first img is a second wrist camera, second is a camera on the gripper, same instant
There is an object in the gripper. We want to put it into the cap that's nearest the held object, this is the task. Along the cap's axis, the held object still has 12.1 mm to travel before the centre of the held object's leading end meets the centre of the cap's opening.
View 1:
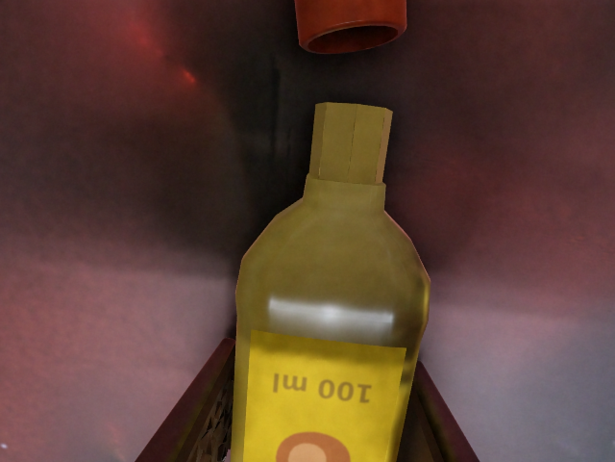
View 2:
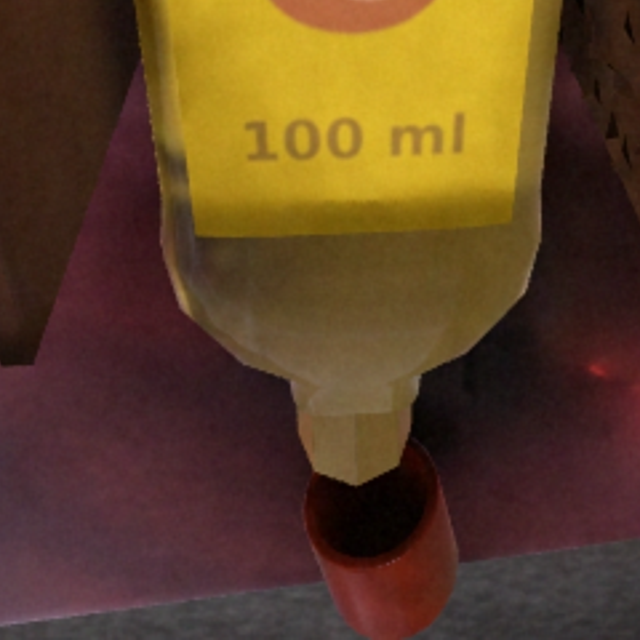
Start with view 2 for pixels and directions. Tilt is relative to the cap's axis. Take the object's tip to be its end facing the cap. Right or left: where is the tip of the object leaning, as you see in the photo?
left
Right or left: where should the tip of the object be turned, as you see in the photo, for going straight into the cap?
right
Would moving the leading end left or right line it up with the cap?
left
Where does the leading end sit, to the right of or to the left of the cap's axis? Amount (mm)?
0.8 mm right
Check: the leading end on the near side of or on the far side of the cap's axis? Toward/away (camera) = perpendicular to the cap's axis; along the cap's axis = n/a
far side
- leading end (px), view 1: [354, 107]
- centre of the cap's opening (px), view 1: [352, 40]
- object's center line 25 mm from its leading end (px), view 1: [339, 225]
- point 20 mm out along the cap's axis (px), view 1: [359, 147]
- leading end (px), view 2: [354, 428]
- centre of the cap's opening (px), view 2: [369, 492]
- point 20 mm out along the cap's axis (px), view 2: [339, 402]
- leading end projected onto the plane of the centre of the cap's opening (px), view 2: [372, 481]
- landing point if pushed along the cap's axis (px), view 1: [349, 43]
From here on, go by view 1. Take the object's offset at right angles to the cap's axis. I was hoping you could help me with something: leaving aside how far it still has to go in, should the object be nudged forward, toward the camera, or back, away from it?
forward
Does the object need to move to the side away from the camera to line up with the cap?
No
